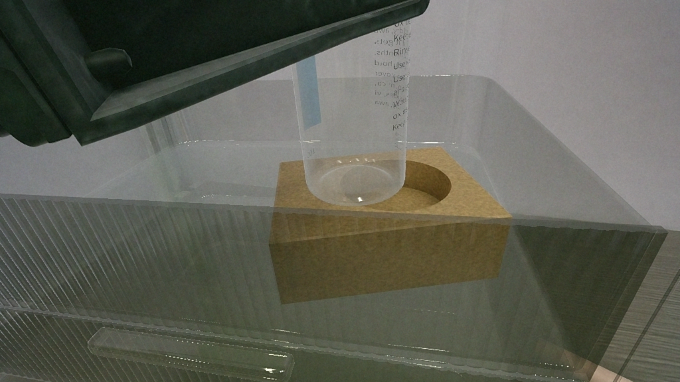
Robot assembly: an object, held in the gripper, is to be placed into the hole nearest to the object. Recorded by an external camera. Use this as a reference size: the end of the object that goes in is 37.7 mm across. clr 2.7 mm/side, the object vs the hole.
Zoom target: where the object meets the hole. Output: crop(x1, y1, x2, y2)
crop(130, 0, 500, 370)
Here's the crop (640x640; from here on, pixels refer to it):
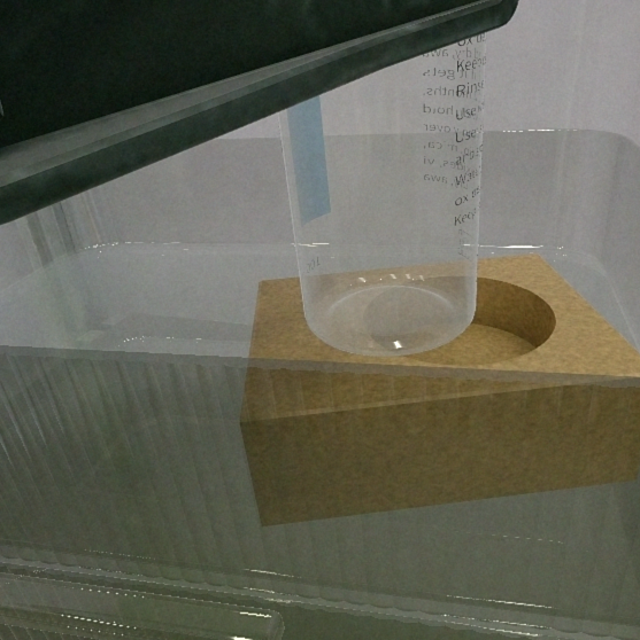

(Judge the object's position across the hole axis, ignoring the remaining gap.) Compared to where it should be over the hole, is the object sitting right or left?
left

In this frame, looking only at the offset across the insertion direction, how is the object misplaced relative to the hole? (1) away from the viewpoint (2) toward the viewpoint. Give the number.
2

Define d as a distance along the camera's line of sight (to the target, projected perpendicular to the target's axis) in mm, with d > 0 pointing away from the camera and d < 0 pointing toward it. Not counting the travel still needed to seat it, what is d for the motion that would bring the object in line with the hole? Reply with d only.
4.0

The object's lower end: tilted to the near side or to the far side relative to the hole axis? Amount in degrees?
1° to the far side
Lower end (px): (389, 316)
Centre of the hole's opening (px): (456, 314)
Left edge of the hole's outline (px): (363, 315)
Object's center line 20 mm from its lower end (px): (385, 231)
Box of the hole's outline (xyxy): [362, 276, 556, 365]
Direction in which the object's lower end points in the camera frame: [0.06, 0.86, 0.50]
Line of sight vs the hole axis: 62°
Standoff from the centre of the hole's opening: 1.9 mm
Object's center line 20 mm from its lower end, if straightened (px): (386, 230)
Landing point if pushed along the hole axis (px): (390, 323)
